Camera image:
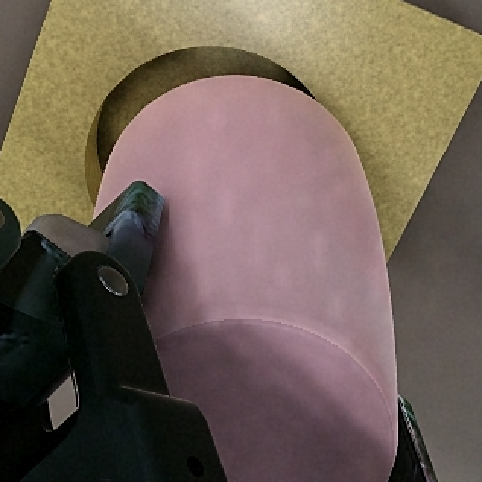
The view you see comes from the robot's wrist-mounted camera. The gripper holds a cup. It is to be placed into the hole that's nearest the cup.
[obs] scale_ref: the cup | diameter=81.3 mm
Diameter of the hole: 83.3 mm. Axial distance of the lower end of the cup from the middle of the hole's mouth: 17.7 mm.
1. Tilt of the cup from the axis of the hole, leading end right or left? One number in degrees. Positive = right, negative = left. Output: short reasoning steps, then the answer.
Leading end at [234, 201]
50 mm back along its center line: [236, 285]
If it were straight, that would be at [239, 287]
The difference has a component of 3.5 px left
At about 4.16 px/mm, that's 3.5 / 4.16 = 0.8 mm
Its back end leans asin(0.8 / 50) = 1° that way, so its leading end points right
Final answer: +1

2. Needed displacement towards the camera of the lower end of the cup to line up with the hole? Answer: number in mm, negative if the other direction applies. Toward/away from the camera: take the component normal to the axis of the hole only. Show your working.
Leading end at [234, 201], hole at [211, 169]
Gap along the axis ≈ 17.7 mm
Pushed straight in, it lands at [233, 180]
Its miss has a component of 11.4 px away from the camera
Scale that way ≈ 2.79 px/mm
Offset = 11.4 / 2.79 = 4.1 mm
Final answer: +4.1

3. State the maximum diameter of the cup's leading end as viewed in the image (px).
262

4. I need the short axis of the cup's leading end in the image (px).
241

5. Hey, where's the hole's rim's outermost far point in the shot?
[214, 280]

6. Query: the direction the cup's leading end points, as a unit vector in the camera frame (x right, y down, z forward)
[-0.04, -0.28, 0.96]
